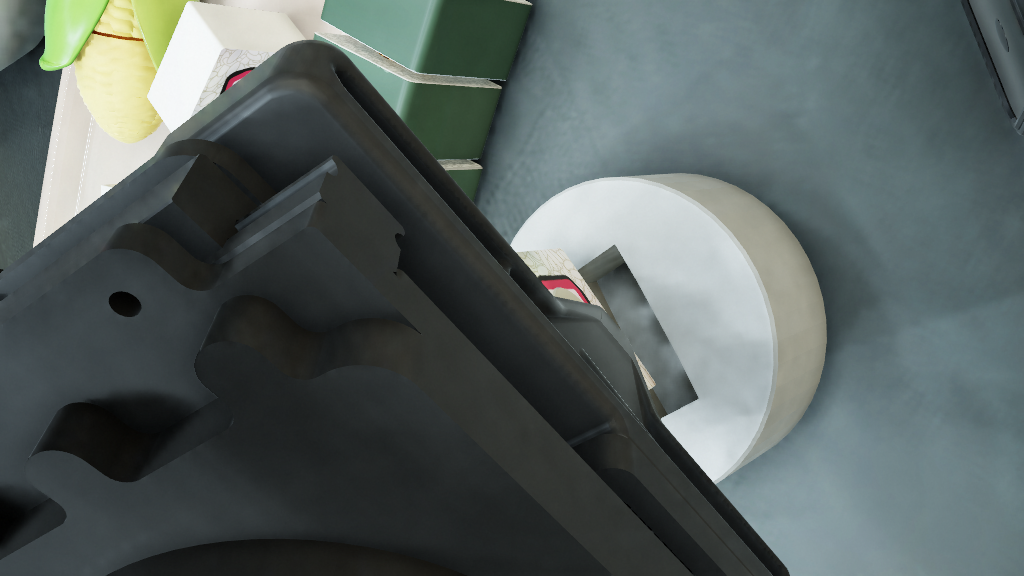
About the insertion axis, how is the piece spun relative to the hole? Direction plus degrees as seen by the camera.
CCW 5°
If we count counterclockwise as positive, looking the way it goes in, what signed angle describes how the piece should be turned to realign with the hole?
-5°
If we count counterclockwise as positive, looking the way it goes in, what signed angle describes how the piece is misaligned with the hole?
5°
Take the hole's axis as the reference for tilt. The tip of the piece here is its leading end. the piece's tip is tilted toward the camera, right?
no
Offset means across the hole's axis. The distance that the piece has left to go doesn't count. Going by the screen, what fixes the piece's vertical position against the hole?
Bring it lower
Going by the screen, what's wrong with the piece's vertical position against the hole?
It's high
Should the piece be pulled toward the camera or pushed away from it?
pulled
